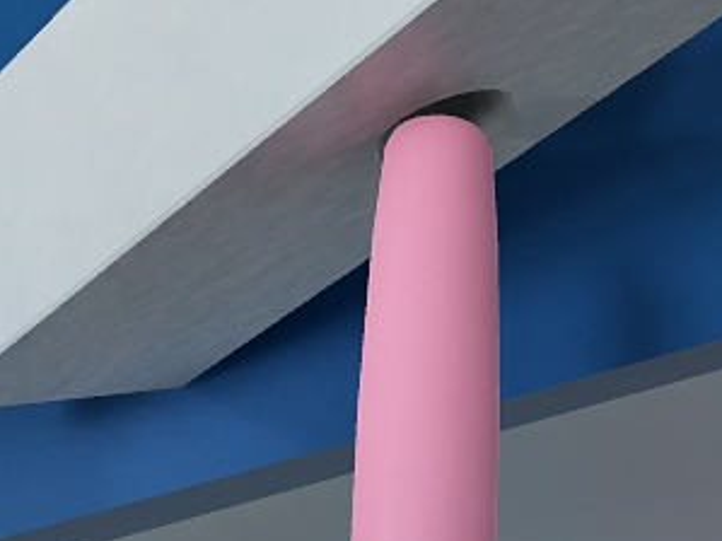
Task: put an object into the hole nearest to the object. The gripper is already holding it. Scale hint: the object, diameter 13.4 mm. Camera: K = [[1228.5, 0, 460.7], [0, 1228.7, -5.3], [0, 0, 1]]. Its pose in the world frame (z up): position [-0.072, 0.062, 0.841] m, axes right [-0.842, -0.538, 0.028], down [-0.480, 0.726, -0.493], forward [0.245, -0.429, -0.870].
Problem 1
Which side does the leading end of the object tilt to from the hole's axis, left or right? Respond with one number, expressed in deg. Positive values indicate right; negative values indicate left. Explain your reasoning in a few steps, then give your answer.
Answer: Leading end at [439, 140]
30 mm back along its center line: [429, 411]
If it were straight, that would be at [537, 405]
The difference has a component of 101.8 px left
At about 10.31 px/mm, that's 101.8 / 10.31 = 9.9 mm
Its tail end leans asin(9.9 / 30) = 19° that way, so its leading end points right
So: 19
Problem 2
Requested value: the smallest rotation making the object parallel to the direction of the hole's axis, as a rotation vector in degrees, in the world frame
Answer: [-5, -6, 21]
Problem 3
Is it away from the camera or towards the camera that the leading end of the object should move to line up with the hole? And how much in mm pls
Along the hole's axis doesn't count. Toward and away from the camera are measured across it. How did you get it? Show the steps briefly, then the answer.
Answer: Leading end at [439, 140], hole at [447, 129]
Gap along the axis ≈ 4.0 mm
Pushed straight in, it lands at [427, 108]
Its miss has a component of 26.2 px towards the camera
Scale that way ≈ 3.3 px/mm
Offset = 26.2 / 3.3 = 7.9 mm
So: away, 7.9 mm
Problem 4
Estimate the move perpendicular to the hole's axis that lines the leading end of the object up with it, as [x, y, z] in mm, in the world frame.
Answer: [-1.6, -2.0, -7.6]
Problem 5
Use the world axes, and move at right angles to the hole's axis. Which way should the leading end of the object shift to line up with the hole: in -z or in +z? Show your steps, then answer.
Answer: Move right ≈ 1.4 mm, along [-0.61, -0.78, 0.15]
Move away from the camera ≈ 7.9 mm, along [-0.09, -0.12, -0.99]
z: 1.4 × 0.15 + 7.9 × -0.99 = -7.6 mm
So: -z
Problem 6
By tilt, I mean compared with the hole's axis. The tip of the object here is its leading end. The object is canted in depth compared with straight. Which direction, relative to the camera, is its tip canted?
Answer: Away from the camera
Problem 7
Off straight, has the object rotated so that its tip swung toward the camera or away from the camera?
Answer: Away from the camera
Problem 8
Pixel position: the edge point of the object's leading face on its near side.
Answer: [432, 111]
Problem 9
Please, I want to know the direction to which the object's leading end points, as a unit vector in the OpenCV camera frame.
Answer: [0.02, -0.79, 0.61]
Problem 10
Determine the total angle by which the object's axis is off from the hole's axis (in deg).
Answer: 22°
